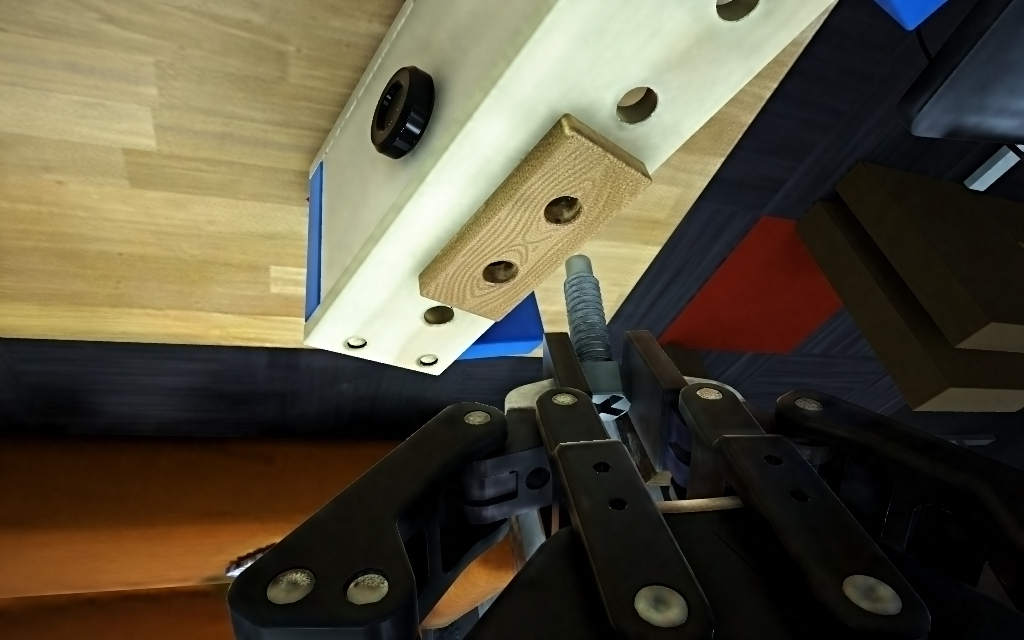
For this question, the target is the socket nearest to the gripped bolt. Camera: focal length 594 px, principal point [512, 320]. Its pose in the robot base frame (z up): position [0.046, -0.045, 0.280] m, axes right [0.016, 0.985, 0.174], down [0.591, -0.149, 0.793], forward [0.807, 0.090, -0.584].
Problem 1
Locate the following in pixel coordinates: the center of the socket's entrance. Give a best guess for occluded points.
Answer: [562, 211]
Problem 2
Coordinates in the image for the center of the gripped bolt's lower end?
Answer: [577, 262]
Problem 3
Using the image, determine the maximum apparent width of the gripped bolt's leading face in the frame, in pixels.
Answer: 26 px
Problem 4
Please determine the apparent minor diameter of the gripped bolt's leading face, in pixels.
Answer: 17 px
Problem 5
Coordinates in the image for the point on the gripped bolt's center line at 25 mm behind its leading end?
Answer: [587, 326]
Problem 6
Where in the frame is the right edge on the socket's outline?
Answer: [580, 204]
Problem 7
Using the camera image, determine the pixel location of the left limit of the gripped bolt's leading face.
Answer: [564, 265]
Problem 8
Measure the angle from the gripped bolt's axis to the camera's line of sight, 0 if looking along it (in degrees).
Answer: 50°
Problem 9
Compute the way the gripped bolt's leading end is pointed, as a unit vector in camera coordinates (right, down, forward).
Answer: [-0.06, -0.82, 0.57]
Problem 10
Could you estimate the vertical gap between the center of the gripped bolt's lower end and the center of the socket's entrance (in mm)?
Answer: 26 mm
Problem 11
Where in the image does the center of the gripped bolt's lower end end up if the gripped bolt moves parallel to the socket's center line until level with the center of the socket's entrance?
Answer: [560, 207]
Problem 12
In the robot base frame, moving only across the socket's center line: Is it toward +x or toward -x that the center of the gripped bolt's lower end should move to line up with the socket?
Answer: +x
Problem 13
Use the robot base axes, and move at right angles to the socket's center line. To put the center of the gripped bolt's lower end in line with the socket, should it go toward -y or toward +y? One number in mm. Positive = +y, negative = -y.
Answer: 1
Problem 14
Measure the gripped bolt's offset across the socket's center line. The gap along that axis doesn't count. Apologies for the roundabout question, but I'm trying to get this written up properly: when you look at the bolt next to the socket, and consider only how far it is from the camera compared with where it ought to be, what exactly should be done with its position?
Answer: Move it farther from the camera
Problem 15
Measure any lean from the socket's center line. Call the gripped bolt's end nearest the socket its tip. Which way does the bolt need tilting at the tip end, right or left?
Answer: Left
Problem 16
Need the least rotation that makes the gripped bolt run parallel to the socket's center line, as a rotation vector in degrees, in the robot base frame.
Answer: [-7, -1, 0]
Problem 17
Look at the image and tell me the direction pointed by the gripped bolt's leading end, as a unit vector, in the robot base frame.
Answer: [-0.02, 0.12, -0.99]
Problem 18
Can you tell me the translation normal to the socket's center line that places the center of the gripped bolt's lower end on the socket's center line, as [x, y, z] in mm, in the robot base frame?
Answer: [1.7, 1.0, 0.0]
